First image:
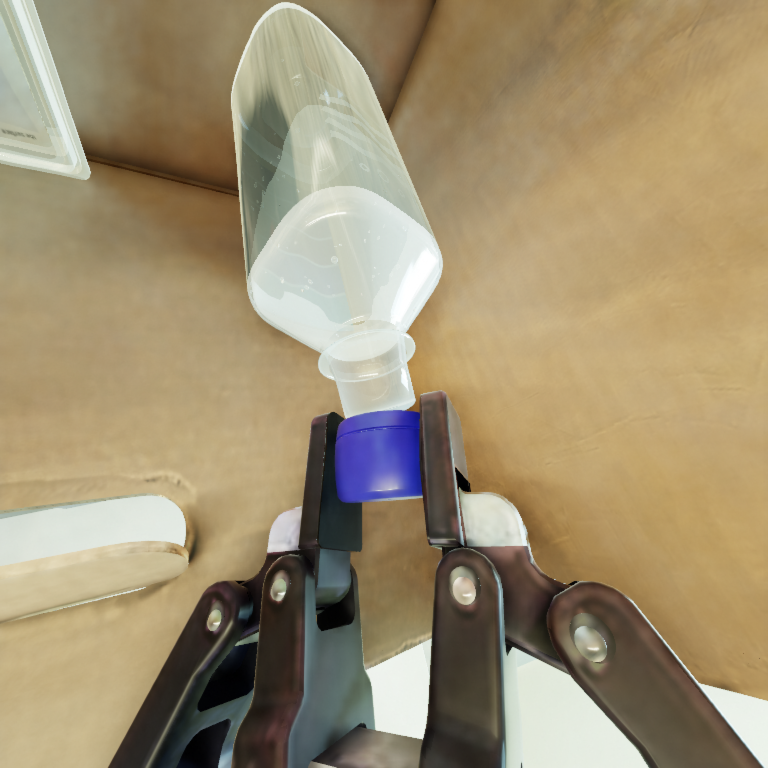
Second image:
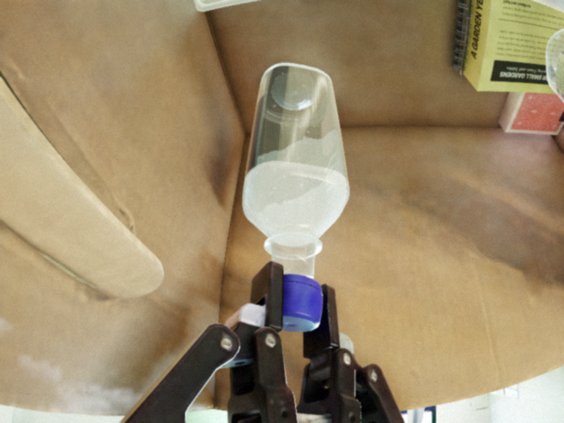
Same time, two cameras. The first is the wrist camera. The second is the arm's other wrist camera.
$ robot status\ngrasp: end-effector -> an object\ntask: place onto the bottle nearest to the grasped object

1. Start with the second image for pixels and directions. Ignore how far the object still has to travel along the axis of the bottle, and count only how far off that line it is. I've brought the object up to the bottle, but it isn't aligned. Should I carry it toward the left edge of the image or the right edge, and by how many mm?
The left edge, 1.5 mm
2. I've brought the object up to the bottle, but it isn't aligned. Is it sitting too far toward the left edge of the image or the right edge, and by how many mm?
The right edge, 1.5 mm
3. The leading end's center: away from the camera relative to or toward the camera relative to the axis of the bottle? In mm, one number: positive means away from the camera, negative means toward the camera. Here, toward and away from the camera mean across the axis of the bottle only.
-0.8
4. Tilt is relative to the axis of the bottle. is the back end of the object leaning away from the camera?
no
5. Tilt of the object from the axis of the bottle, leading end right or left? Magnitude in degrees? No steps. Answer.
Right, 5.9 degrees
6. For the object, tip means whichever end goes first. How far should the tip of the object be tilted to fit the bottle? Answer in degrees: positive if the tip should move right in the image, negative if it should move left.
-5.9°
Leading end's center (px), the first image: [385, 423]
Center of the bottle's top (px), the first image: [380, 409]
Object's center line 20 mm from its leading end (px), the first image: [389, 492]
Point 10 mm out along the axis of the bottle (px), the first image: [388, 439]
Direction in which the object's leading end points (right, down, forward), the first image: [-0.07, -0.93, 0.37]
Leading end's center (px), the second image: [295, 286]
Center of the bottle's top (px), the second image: [292, 277]
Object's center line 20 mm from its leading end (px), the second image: [290, 321]
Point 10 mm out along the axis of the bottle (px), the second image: [292, 295]
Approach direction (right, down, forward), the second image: [0.03, -0.84, 0.55]
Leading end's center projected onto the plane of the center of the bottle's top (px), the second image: [295, 277]
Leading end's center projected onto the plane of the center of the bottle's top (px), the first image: [381, 407]
